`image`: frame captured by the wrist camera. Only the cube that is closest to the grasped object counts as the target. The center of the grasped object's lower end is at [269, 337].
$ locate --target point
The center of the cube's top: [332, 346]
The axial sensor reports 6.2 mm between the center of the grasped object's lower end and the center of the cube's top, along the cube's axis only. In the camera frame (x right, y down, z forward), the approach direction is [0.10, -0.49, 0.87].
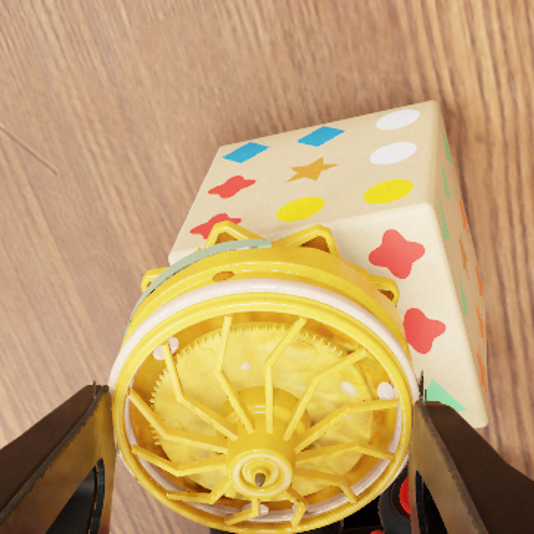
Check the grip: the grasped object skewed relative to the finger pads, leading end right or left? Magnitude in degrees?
0 degrees

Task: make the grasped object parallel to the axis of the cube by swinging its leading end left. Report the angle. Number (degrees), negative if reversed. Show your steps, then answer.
Leading end at [269, 337]
30 mm back along its center line: [262, 447]
If it were straight, that would be at [241, 443]
The difference has a component of 21.6 px right
At about 6.42 px/mm, that's 21.6 / 6.42 = 3.4 mm
Its rear end leans asin(3.4 / 30) = 7° that way, so its leading end points left
Answer: -7

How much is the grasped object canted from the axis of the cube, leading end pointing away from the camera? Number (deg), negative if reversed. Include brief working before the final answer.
If it were straight, the grasped object would be seen about 35° from end-on
It's seen about 35° from end-on
Its rear end leans 35 - 35 = 0°
Answer: 0

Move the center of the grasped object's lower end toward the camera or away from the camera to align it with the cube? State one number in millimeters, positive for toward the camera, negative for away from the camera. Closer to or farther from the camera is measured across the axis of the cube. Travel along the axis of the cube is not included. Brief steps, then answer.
Leading end at [269, 337], cube at [332, 346]
Gap along the axis ≈ 6.2 mm
Pushed straight on, it lands at [274, 318]
Its miss has a component of 14.3 px toward the camera
Scale that way ≈ 4.5 px/mm
Offset = 14.3 / 4.5 = 3.2 mm
Answer: -3.2

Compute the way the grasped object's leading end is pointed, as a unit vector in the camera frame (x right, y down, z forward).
[-0.01, -0.51, 0.86]

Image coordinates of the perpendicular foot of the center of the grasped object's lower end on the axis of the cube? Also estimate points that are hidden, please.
[329, 365]
